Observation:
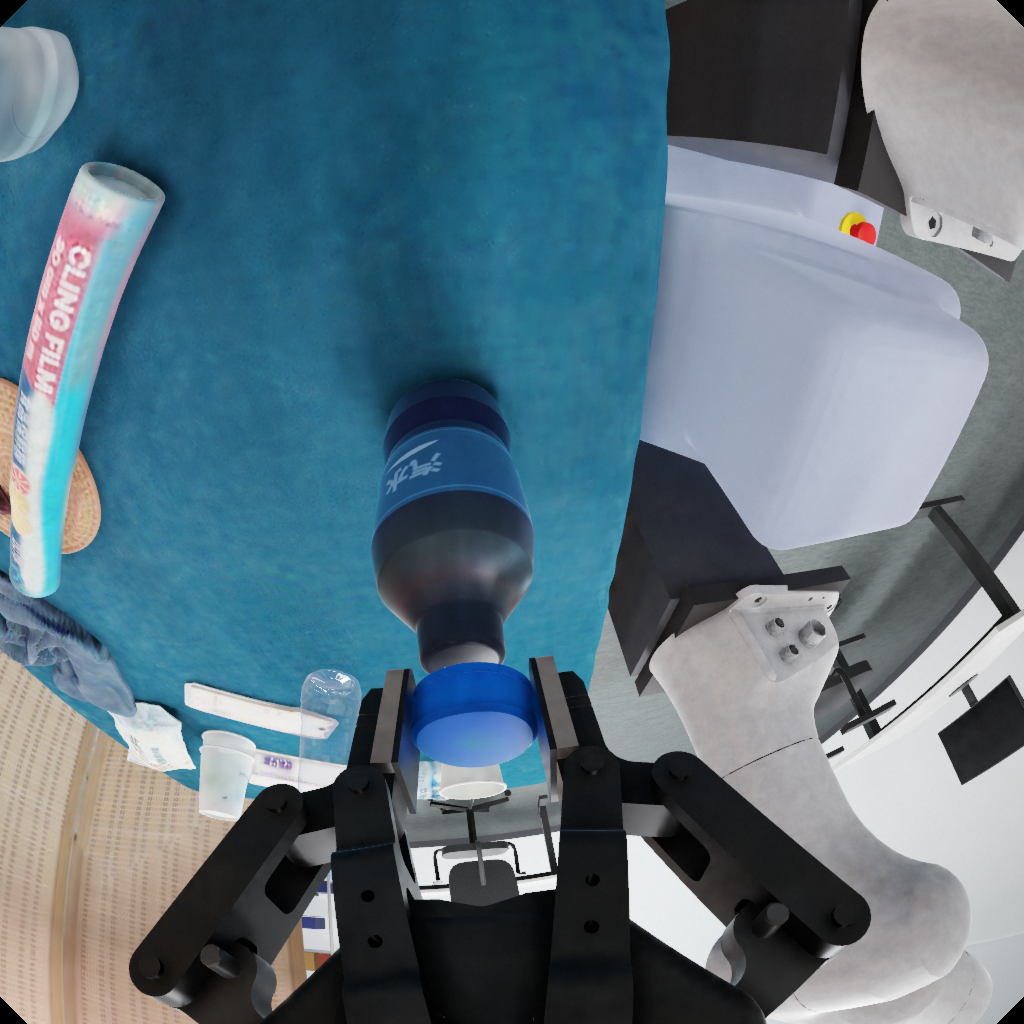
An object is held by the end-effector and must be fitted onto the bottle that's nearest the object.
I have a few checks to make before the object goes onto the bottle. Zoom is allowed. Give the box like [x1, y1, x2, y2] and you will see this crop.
[360, 530, 620, 790]
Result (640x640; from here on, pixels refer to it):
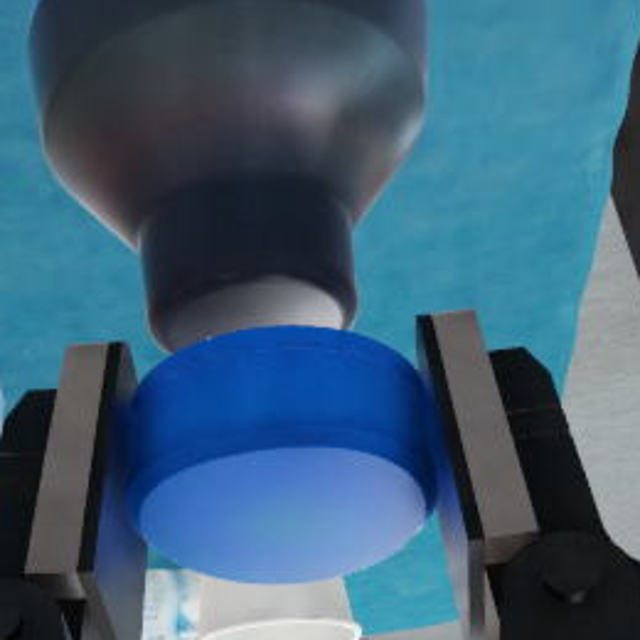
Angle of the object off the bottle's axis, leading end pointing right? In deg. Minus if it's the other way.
2
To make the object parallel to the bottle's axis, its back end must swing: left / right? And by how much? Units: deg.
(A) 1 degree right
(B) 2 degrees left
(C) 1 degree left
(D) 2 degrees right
D
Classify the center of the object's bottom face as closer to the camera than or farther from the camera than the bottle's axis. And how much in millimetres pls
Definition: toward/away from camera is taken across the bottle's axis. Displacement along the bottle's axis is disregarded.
closer, 8.5 mm
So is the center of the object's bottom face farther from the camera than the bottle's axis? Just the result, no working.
no
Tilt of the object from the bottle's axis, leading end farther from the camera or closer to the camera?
farther
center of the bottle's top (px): (254, 328)
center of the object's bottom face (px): (278, 414)
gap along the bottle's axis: 16.8 mm
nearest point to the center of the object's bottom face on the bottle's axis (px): (266, 445)
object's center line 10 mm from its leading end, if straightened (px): (288, 492)
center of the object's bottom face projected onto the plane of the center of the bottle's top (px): (264, 293)
